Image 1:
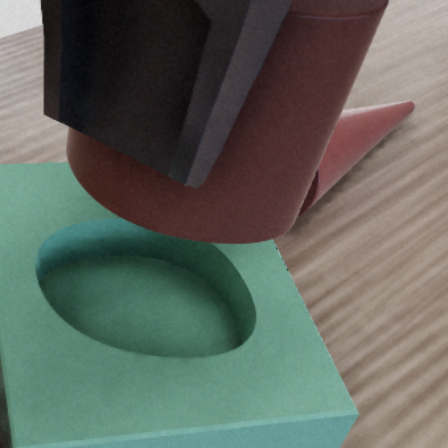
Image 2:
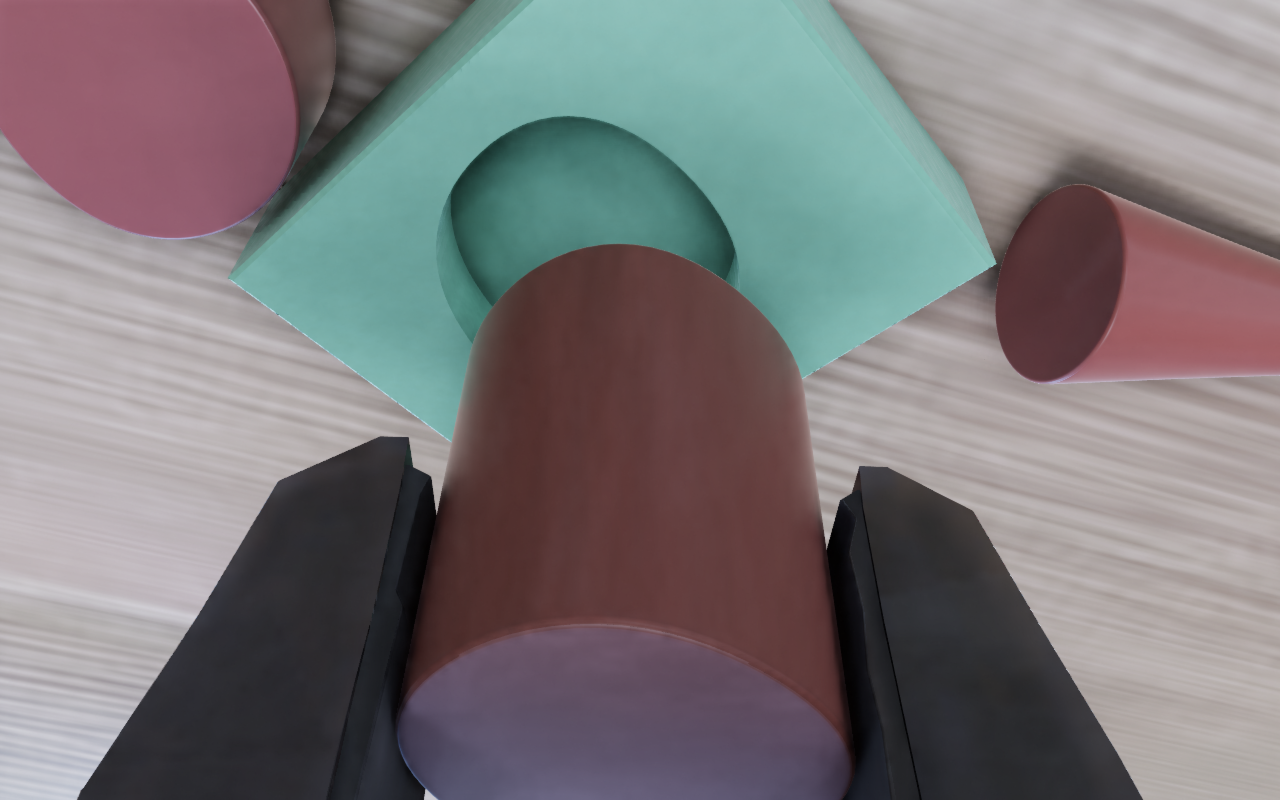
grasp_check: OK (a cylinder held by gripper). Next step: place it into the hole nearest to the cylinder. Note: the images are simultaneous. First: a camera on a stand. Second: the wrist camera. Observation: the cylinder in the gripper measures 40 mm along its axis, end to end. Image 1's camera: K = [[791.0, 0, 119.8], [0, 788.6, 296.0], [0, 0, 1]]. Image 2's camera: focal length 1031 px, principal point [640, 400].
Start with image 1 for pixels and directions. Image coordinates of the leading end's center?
[178, 177]

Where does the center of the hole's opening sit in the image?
[144, 283]

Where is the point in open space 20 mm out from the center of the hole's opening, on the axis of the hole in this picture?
[160, 198]

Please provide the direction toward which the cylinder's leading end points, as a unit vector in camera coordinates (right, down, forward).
[-0.17, 0.65, 0.74]

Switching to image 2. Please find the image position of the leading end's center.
[631, 398]

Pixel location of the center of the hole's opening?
[583, 281]

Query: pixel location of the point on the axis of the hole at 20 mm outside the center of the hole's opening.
[570, 393]

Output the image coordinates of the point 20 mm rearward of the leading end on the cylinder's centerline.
[622, 558]

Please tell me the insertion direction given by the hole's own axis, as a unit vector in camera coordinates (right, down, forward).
[0.03, -0.67, 0.74]

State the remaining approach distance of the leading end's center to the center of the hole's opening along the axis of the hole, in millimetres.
20.6 mm

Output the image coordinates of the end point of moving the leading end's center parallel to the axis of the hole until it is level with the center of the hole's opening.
[638, 282]

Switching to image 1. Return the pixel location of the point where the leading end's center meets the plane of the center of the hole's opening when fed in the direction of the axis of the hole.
[160, 263]

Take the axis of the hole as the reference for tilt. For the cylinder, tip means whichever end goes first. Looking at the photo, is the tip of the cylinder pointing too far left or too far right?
It's pointing too far left.

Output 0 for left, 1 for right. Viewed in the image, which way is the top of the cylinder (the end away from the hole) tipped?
1

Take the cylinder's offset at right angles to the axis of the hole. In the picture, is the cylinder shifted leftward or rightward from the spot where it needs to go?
It's shifted rightward.

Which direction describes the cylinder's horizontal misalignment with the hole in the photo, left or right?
Right

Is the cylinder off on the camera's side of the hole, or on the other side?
the other side

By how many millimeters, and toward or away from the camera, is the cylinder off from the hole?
6.0 mm away from the camera.

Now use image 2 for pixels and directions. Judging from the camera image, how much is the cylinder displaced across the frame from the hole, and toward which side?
6.4 mm toward the right
